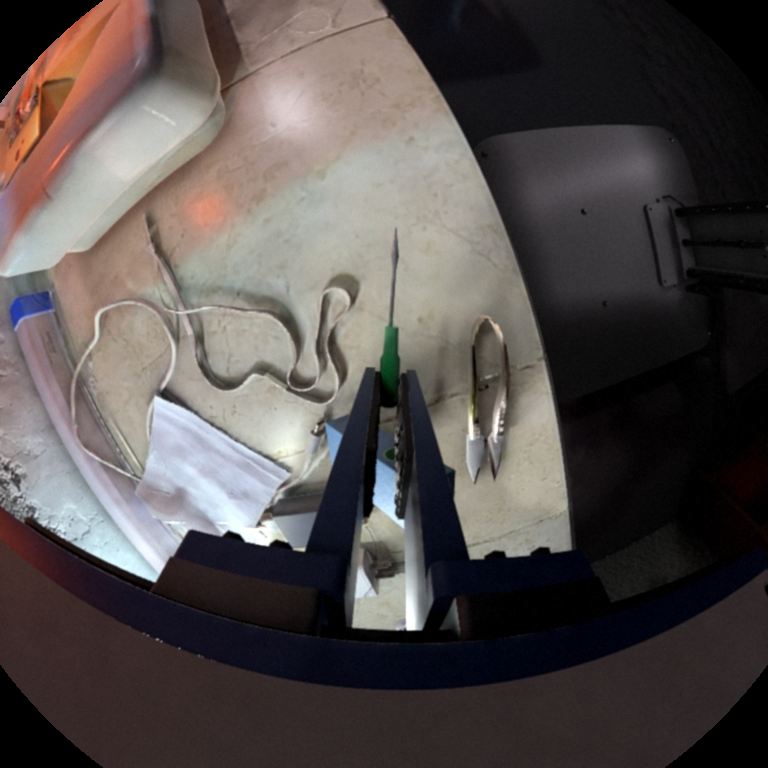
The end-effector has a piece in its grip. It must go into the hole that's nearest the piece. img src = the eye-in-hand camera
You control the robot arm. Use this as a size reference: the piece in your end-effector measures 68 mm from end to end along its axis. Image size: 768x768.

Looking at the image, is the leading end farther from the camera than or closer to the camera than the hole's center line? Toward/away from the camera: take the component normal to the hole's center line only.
Closer
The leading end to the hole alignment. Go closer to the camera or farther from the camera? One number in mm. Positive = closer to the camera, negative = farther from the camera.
-5.6
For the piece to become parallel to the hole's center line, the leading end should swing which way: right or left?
Right
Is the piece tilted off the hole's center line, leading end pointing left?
Yes
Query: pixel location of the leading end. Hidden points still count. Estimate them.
x=388, y=405
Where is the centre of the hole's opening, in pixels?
x=397, y=453
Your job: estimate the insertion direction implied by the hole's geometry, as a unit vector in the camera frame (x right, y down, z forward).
[0.07, 0.94, 0.33]
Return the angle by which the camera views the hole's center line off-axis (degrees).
59
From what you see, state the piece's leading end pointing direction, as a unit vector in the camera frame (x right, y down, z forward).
[-0.04, 0.95, 0.31]
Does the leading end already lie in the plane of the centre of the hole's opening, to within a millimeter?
No
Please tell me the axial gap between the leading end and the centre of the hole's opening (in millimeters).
26.0
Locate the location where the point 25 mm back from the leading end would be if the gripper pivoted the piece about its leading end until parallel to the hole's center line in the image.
x=383, y=343
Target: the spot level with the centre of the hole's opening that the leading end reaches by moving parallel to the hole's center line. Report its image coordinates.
x=392, y=461
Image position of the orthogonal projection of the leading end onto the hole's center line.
x=394, y=399
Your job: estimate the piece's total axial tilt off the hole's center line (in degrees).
7
